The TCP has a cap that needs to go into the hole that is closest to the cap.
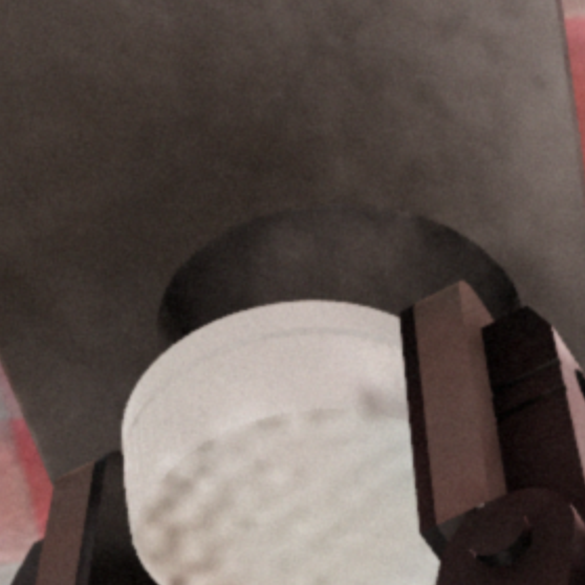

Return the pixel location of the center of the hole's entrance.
(339, 335)
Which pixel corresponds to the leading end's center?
(294, 423)
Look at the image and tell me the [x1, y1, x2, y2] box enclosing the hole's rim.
[157, 204, 523, 451]
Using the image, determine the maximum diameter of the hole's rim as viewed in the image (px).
367
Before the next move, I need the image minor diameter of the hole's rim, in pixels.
246
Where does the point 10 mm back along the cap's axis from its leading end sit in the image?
(306, 498)
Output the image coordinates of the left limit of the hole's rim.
(157, 334)
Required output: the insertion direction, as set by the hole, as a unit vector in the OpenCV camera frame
[0.05, -0.66, 0.75]
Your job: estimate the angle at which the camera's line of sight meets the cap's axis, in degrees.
48.4
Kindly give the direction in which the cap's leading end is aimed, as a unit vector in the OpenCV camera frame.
[-0.07, -0.62, 0.78]
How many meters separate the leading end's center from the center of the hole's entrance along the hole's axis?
0.0147 m
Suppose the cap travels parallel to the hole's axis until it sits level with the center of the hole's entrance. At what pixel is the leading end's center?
(294, 317)
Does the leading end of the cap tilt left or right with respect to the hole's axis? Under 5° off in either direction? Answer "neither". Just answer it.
Left
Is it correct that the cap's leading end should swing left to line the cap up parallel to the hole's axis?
No
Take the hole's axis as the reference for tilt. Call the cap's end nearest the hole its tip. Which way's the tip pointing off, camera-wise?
Away from the camera.
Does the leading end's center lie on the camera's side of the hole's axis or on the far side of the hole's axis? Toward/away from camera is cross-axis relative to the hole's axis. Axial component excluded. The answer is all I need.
Camera's side
